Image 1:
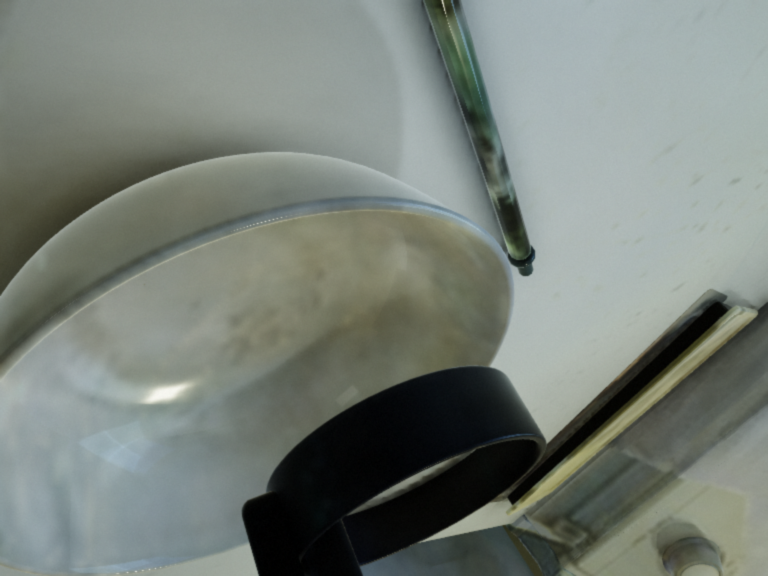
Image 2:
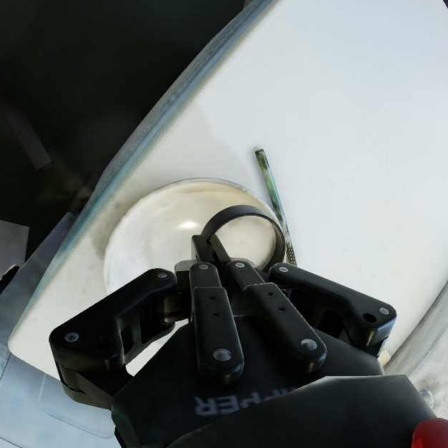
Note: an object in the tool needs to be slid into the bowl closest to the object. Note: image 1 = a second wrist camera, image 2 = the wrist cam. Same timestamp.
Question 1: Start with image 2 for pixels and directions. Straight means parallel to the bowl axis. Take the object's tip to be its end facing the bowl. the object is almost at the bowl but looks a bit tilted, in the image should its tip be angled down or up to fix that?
its tip should be angled down.

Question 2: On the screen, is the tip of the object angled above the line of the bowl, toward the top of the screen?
Yes

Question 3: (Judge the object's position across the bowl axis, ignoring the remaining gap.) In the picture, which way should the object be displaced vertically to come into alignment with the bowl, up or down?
Down

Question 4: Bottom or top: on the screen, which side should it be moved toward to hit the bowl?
bottom

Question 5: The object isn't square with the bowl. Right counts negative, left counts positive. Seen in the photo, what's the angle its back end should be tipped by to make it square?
-3°

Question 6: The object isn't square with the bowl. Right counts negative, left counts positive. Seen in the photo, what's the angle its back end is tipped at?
3°
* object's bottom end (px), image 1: (391, 440)
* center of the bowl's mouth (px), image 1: (271, 421)
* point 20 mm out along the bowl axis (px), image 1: (304, 489)
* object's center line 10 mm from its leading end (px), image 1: (415, 488)
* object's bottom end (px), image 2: (238, 244)
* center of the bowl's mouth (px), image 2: (199, 274)
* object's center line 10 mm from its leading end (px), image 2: (243, 251)
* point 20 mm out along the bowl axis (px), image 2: (206, 287)
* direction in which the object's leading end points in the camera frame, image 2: [-0.05, -0.40, 0.91]
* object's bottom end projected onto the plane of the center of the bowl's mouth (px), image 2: (220, 228)
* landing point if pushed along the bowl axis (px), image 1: (317, 315)

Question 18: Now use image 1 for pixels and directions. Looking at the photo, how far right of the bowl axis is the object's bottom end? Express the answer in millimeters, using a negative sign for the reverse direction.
20.6

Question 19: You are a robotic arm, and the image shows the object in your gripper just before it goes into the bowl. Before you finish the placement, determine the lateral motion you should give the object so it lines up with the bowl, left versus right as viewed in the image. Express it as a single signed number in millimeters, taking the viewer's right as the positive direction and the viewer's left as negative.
-20.6 mm

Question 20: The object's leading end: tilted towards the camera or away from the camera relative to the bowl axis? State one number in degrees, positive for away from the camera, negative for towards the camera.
-5
